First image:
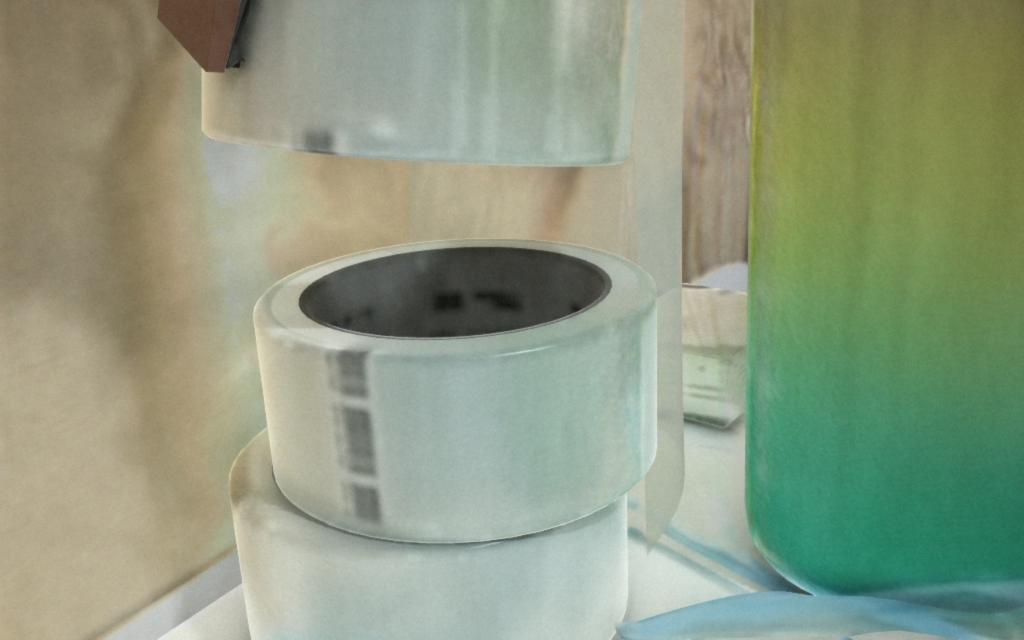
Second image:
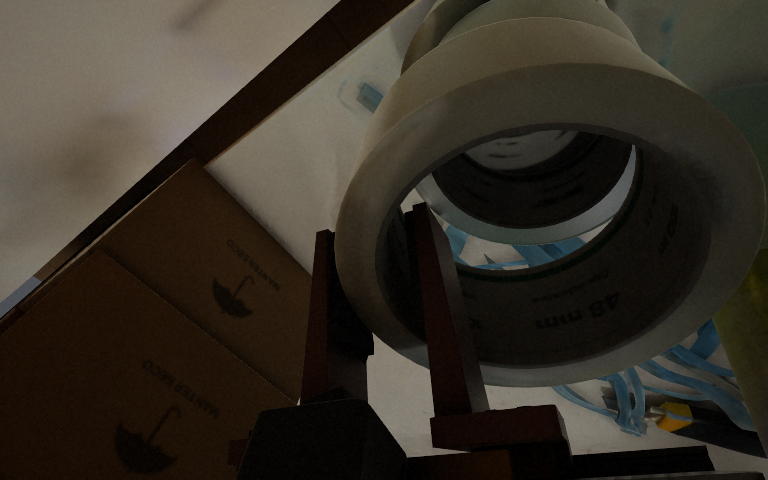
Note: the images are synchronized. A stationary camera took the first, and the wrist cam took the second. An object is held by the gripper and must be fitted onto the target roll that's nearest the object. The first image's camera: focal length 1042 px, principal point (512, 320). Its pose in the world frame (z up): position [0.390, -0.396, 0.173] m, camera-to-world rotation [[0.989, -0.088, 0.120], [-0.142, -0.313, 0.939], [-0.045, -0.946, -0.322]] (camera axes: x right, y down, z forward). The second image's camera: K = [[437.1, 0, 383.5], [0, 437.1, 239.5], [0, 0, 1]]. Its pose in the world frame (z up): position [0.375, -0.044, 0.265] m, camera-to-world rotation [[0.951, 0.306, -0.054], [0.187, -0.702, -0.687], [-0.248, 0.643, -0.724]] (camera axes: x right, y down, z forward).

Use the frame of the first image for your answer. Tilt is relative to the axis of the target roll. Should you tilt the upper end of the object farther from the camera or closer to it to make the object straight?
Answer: closer
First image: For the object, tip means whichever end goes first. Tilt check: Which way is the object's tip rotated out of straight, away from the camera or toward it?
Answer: The tip is rotated 5.7° toward the camera.
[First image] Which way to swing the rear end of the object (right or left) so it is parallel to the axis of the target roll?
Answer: Left
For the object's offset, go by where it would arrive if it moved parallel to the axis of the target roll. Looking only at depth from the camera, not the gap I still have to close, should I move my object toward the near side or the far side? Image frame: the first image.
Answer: Toward the near side.
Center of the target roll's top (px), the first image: (455, 286)
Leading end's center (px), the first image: (419, 146)
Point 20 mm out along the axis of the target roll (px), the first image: (450, 212)
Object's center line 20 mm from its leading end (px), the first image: (423, 66)
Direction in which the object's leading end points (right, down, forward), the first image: [-0.07, 0.97, 0.22]
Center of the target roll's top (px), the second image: (522, 153)
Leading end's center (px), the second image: (510, 184)
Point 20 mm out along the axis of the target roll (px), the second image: (521, 179)
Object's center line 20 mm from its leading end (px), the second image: (517, 216)
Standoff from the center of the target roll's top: 36.5 mm
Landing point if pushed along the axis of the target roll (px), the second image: (513, 135)
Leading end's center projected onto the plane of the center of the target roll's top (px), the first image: (429, 282)
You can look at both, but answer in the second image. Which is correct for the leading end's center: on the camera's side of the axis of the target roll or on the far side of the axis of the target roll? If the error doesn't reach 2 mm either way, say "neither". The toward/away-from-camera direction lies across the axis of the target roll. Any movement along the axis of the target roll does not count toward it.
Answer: Camera's side
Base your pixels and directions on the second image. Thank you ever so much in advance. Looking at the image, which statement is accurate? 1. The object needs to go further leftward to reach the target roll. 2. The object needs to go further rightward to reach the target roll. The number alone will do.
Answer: 2
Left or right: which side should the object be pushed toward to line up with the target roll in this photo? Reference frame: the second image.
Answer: right
